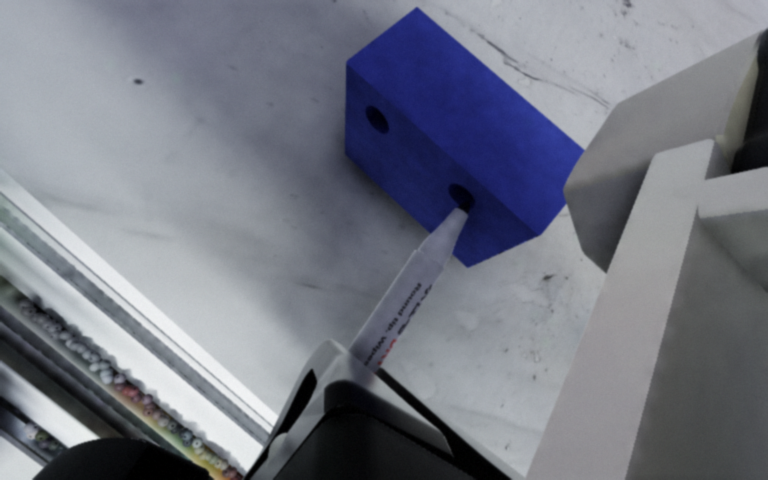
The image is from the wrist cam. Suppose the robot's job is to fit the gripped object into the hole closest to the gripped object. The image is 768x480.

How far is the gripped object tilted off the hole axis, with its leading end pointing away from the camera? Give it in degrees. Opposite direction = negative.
-10
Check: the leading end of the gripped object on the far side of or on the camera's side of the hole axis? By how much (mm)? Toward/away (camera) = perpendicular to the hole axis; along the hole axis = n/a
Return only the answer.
1 mm to the camera's side
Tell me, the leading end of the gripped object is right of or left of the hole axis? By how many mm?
3 mm right
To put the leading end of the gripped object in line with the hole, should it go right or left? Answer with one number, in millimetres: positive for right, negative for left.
-3
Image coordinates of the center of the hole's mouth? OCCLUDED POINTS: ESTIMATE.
[461, 196]
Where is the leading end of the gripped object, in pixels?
[468, 201]
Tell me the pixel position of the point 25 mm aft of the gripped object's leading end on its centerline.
[432, 255]
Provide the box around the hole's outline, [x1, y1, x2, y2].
[448, 183, 475, 208]
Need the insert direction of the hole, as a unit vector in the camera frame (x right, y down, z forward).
[0.68, -0.69, 0.26]
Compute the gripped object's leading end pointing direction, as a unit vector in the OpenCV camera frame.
[0.57, -0.82, 0.10]
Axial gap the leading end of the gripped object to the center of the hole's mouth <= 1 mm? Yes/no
yes
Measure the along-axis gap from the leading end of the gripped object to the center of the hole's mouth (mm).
0
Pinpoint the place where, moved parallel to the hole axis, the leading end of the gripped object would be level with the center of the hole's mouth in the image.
[468, 201]
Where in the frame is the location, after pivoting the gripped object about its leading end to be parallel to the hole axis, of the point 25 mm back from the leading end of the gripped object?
[426, 246]
